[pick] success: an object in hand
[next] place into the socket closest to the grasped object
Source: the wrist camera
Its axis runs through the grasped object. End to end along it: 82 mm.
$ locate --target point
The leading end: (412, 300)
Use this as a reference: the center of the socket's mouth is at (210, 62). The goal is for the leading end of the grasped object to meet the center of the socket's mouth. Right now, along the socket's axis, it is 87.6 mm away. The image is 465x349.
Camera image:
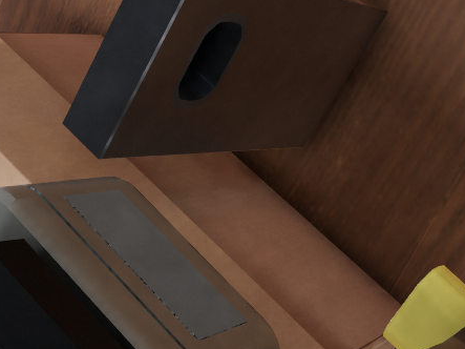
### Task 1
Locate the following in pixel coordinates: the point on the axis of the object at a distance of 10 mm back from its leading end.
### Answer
(441, 326)
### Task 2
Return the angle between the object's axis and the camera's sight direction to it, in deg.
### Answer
78°
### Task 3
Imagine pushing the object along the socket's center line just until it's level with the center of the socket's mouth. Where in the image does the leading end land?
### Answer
(190, 97)
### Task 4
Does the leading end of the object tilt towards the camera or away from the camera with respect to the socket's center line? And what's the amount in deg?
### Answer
Away, 1°
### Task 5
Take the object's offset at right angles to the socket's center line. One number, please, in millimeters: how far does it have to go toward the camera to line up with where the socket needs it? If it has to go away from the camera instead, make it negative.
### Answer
+4.8 mm
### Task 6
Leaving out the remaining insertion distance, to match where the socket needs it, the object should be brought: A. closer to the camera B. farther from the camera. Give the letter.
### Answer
A
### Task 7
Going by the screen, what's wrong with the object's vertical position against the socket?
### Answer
It's low
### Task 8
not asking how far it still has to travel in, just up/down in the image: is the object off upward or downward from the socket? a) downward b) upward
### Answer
a
